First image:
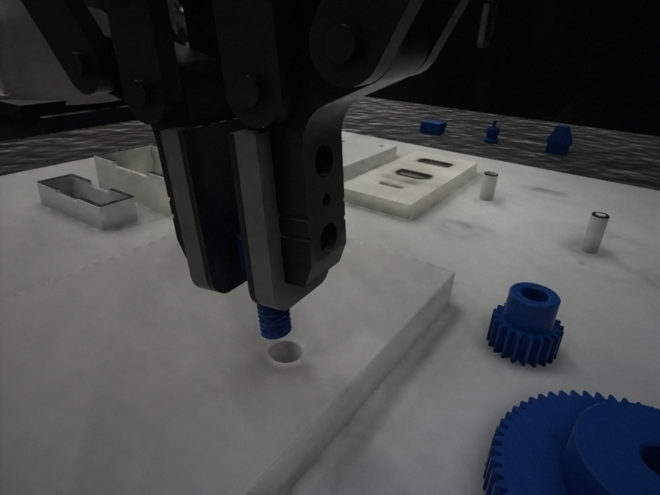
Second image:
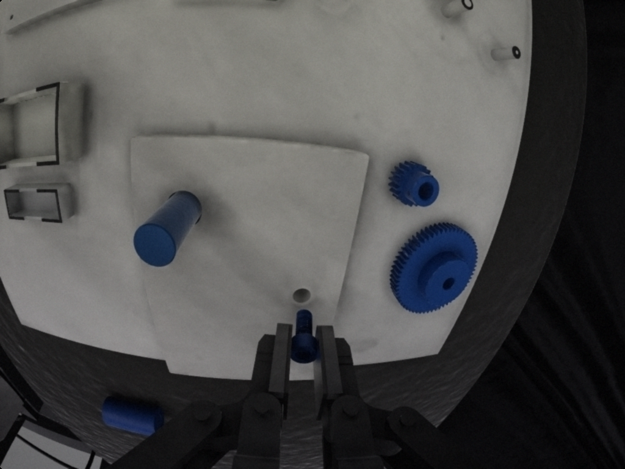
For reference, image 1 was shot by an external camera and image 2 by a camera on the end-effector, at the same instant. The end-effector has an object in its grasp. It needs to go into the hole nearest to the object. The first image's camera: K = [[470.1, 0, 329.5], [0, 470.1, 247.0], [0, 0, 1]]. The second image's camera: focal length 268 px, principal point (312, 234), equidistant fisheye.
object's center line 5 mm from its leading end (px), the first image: (274, 314)
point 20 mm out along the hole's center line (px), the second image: (307, 322)
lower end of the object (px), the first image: (276, 331)
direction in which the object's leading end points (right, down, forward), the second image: [-0.01, -0.41, 0.91]
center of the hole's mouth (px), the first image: (286, 350)
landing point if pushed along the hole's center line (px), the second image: (302, 303)
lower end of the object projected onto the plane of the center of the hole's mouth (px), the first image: (276, 361)
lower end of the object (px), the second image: (304, 314)
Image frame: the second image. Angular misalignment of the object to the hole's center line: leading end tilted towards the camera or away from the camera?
away
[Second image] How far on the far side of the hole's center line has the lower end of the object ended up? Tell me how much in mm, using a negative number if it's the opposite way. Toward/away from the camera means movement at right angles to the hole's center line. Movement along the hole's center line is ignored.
4.8
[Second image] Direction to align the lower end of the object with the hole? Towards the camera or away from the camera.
towards
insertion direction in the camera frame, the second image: [-0.15, -0.41, 0.90]
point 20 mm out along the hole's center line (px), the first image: (286, 286)
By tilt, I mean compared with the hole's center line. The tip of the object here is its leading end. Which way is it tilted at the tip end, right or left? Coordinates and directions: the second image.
right
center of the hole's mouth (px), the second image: (301, 295)
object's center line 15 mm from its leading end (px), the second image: (303, 336)
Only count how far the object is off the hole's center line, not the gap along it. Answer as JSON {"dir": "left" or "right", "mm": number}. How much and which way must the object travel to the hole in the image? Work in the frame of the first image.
{"dir": "right", "mm": 2.5}
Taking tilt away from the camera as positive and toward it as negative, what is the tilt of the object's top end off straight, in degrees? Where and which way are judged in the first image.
+5°
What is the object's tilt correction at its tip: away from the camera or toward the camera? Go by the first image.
The tip needs 5° away from the camera.
